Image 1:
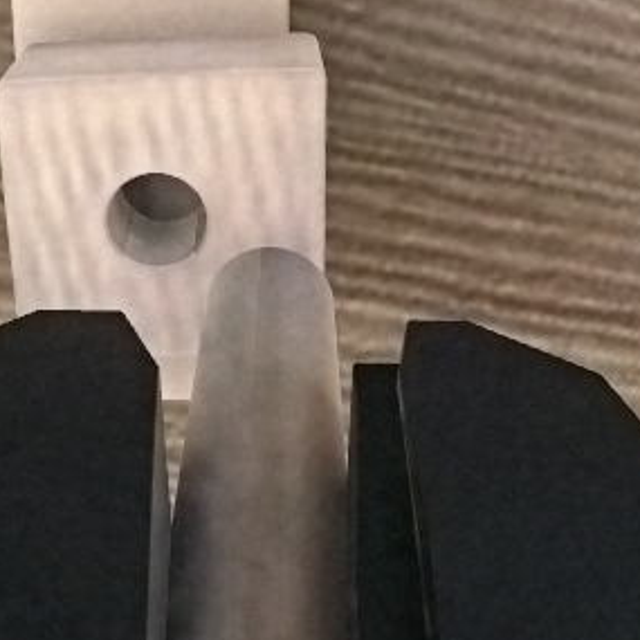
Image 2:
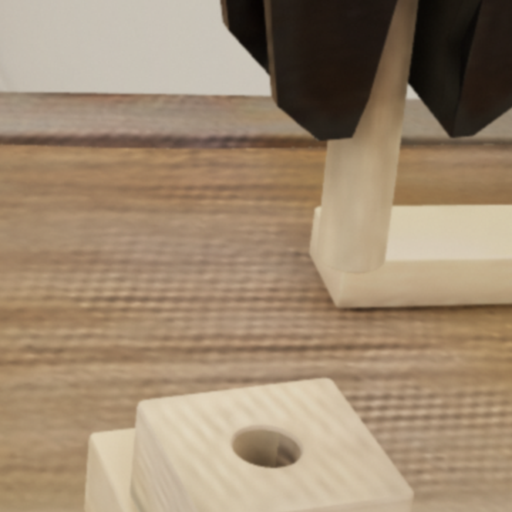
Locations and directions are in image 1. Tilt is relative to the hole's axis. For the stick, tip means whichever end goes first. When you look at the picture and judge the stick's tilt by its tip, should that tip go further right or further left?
The tip should go further left.

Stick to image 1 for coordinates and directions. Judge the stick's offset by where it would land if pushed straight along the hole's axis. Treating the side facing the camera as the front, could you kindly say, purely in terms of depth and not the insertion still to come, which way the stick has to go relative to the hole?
Toward the back

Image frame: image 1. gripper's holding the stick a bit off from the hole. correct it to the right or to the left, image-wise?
to the left
